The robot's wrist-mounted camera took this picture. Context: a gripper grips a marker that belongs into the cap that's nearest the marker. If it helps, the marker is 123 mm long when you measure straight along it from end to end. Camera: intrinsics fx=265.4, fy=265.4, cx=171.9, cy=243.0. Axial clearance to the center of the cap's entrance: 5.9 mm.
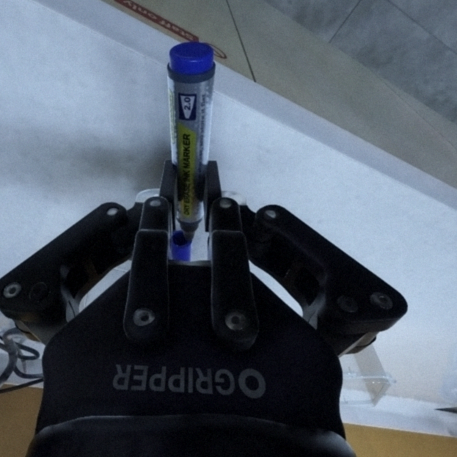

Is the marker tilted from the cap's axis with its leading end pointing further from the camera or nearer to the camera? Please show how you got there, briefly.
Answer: If it were straight, the marker would be seen about 39° from end-on
It's seen about 35° from end-on
Its tail end leans 39 - 35 = 4° nearer to the camera, so its leading end points further from the camera
Answer: Further
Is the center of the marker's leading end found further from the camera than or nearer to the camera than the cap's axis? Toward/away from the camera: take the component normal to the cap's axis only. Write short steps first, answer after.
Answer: Leading end at [189, 242], cap at [180, 239]
Gap along the axis ≈ 5.9 mm
Pushed straight in, it lands at [188, 246]
Its miss has a component of 7.9 px nearer to the camera
Scale that way ≈ 1.01 px/mm
Offset = 7.9 / 1.01 = 7.8 mm
Answer: Nearer
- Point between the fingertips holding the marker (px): [189, 174]
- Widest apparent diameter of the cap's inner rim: 17 px
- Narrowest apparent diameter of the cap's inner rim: 13 px
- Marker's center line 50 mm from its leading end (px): [189, 193]
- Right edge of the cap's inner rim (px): [189, 239]
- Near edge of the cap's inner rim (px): [180, 245]
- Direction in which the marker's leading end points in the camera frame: [0.04, 0.57, 0.82]
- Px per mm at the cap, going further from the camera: 1.0
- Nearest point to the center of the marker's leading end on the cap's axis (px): [180, 234]
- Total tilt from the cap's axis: 4 deg
